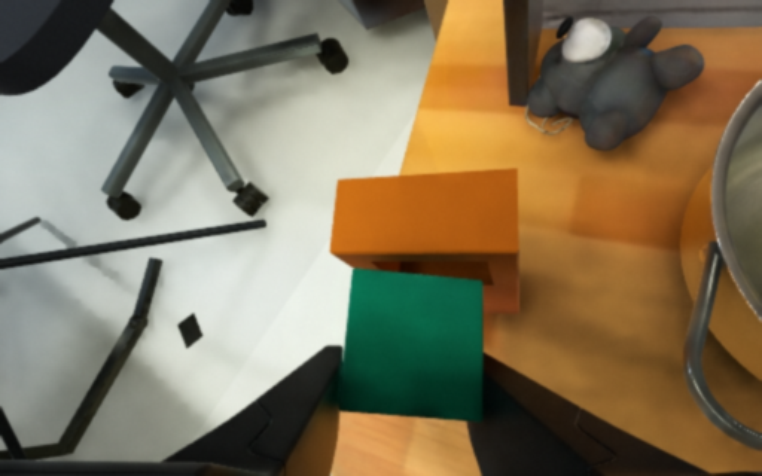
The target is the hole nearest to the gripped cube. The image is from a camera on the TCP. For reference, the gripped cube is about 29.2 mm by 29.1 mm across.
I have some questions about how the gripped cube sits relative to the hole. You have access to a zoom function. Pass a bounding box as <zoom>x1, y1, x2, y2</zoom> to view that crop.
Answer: <zoom>200, 50, 620, 470</zoom>
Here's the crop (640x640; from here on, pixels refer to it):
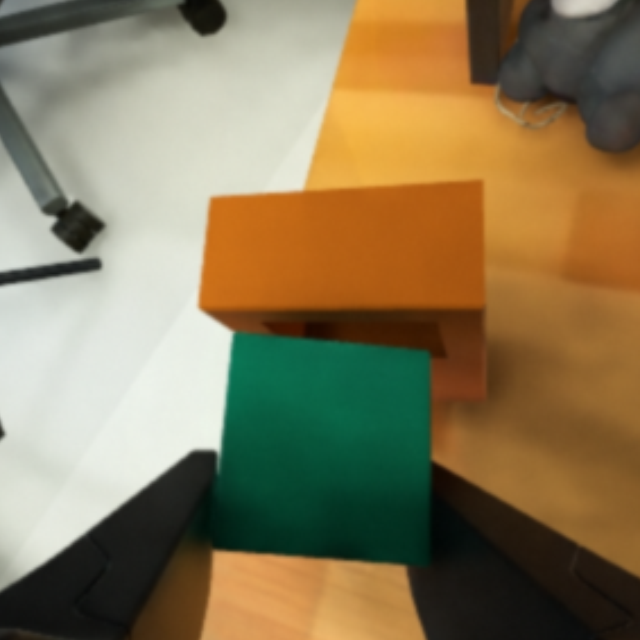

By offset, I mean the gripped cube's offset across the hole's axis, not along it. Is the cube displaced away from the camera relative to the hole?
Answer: No

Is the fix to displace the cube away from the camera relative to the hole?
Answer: Yes

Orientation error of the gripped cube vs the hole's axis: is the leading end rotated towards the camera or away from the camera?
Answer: away

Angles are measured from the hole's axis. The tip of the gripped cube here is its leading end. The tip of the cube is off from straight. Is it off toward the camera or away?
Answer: away

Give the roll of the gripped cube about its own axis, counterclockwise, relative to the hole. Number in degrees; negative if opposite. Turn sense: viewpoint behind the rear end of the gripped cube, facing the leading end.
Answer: -22

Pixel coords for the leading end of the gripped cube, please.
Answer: (318, 361)

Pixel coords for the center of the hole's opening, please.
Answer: (360, 341)

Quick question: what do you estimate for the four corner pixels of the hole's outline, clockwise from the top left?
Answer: (258, 321), (437, 321), (447, 358), (303, 355)

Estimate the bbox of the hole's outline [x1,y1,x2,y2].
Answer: [258, 321, 447, 358]

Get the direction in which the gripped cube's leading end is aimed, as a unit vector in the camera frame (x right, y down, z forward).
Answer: [0.08, -0.94, 0.33]

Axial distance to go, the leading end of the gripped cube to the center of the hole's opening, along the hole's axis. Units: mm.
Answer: 7.3 mm

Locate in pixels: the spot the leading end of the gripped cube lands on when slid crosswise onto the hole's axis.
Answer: (358, 379)

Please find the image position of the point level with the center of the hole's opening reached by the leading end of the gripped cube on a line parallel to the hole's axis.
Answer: (320, 318)
